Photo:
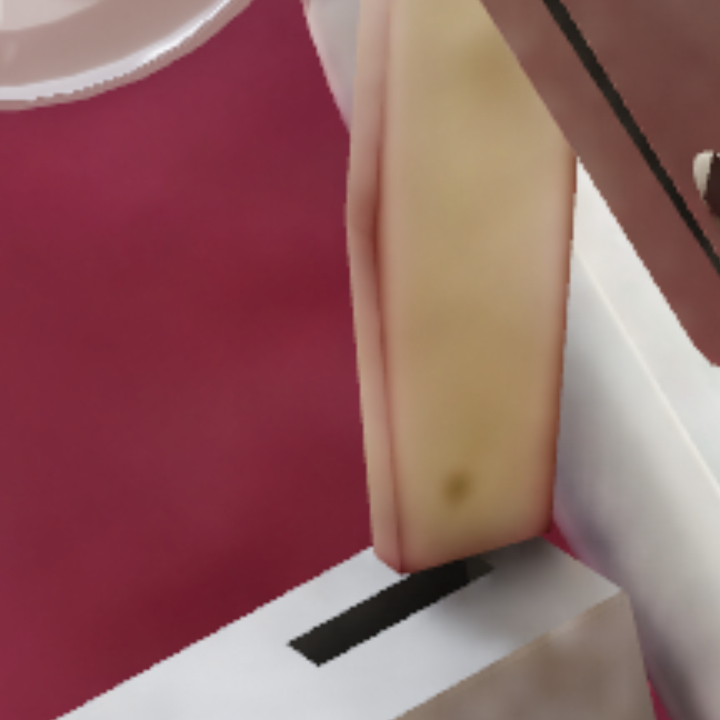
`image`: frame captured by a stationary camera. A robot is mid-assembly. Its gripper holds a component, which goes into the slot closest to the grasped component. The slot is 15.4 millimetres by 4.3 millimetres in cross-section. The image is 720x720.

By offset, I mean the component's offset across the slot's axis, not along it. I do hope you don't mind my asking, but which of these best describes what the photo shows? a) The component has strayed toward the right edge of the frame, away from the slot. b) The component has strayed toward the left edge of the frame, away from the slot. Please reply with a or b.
a
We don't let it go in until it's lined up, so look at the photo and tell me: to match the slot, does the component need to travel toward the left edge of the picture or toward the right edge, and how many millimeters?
Toward the left edge, 6 mm
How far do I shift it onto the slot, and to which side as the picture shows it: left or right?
6 mm to the left
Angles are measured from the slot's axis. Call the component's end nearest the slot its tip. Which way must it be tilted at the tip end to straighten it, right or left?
right
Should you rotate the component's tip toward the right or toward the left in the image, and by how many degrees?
Toward the right, 12.5°
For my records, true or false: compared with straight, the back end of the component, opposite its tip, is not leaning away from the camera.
False
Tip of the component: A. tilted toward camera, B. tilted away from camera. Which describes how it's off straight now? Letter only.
A
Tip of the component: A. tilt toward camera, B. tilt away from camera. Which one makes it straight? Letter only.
B
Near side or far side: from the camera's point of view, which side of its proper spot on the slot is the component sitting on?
Far side
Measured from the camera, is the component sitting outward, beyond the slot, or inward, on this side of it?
Outward
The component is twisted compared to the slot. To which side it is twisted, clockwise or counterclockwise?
Clockwise
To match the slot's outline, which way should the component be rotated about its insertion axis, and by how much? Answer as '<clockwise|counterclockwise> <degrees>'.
counterclockwise 3.3
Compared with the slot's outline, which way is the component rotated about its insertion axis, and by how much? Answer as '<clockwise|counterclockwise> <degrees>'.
clockwise 3.3
